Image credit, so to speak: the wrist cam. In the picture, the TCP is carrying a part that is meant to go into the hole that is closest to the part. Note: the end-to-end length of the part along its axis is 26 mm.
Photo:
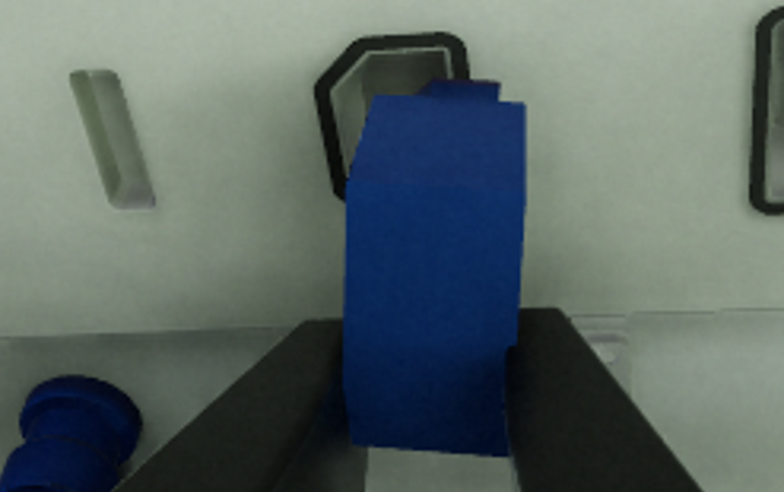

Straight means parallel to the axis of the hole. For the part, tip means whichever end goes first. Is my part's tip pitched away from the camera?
Yes.
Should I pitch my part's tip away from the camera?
No.
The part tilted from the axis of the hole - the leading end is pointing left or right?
Right
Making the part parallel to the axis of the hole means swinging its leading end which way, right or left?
Left
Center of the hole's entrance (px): [402, 140]
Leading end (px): [451, 164]
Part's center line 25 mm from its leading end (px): [431, 314]
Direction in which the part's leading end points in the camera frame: [0.08, -0.30, 0.95]
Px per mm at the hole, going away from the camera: 8.6
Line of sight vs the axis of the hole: 39°
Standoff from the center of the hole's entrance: 3 mm
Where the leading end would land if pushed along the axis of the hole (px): [452, 146]
